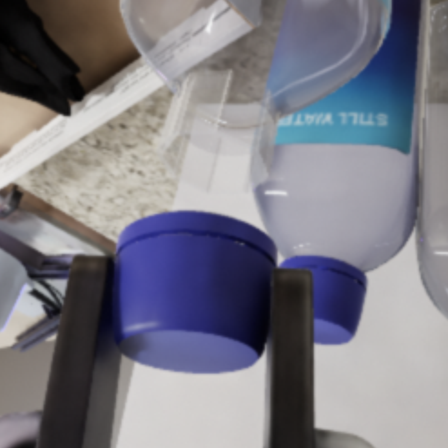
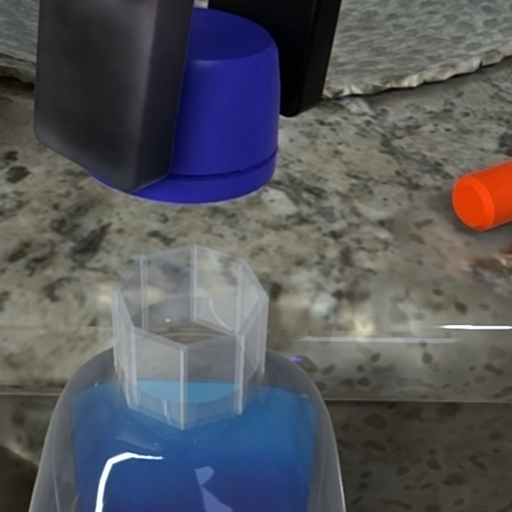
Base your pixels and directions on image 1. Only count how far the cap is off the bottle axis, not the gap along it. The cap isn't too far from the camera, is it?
No, it isn't.
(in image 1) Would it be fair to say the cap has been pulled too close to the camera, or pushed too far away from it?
pulled
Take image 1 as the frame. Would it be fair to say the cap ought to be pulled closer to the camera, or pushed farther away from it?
pushed
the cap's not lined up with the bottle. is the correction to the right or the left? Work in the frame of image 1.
to the left
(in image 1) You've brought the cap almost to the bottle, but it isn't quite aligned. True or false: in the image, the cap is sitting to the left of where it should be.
False
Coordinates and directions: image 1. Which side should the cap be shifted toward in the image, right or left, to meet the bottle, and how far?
Left, 1.1 mm
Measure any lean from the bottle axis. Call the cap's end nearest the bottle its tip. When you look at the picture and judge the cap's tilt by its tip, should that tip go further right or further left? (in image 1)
The tip should go further right.
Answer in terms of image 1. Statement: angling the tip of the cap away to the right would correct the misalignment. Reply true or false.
true
